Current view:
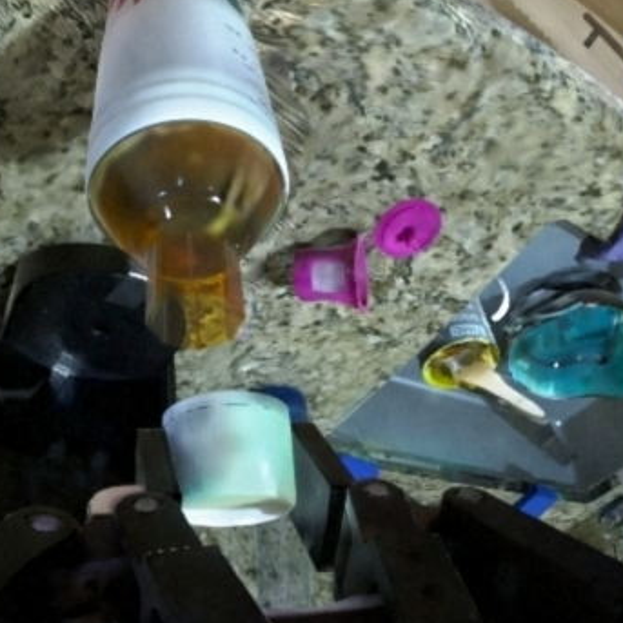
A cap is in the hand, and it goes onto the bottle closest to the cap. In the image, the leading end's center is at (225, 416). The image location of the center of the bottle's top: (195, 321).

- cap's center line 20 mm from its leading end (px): (228, 493)
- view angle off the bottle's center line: 51°
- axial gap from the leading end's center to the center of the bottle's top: 27.5 mm
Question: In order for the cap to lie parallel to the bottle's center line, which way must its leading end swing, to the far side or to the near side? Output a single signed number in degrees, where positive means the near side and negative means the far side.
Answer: -8
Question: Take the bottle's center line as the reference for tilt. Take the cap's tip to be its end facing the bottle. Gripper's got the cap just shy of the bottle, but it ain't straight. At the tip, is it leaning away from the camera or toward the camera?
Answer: Toward
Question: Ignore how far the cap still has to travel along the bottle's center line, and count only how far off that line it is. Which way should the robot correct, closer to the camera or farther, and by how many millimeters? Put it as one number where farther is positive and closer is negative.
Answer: -4.4 mm
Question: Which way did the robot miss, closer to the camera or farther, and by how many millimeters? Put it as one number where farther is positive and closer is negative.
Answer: +4.4 mm
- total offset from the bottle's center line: 8.1 mm
